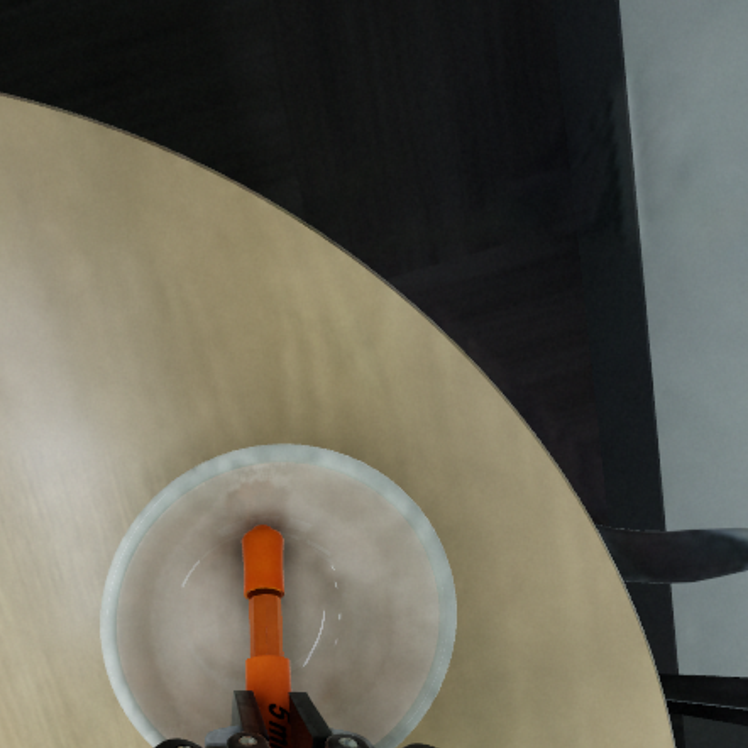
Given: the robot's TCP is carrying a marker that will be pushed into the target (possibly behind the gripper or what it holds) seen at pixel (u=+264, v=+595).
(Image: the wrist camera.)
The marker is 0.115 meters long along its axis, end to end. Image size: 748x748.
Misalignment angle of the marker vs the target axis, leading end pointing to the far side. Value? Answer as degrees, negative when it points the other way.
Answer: 0
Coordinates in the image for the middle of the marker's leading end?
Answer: (264, 600)
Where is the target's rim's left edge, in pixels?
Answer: (246, 595)
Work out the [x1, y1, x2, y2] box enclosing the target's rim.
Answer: [247, 588, 281, 601]
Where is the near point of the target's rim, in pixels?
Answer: (263, 587)
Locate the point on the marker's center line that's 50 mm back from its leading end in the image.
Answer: (269, 718)
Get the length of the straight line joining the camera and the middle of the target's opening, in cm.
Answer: 18.8 cm
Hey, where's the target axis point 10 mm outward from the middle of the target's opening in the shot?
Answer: (264, 616)
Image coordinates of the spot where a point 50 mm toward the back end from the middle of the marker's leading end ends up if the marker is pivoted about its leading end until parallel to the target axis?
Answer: (268, 719)
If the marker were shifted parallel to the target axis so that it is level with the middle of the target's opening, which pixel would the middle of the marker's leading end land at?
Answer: (264, 594)
